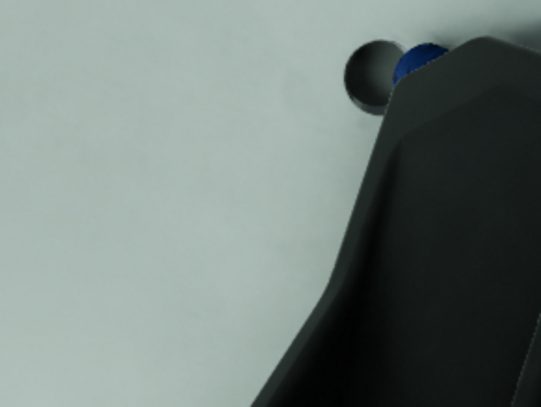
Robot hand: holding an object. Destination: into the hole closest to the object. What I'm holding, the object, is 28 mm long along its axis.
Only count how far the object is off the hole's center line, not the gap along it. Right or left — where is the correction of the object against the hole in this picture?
Left
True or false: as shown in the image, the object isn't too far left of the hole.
True
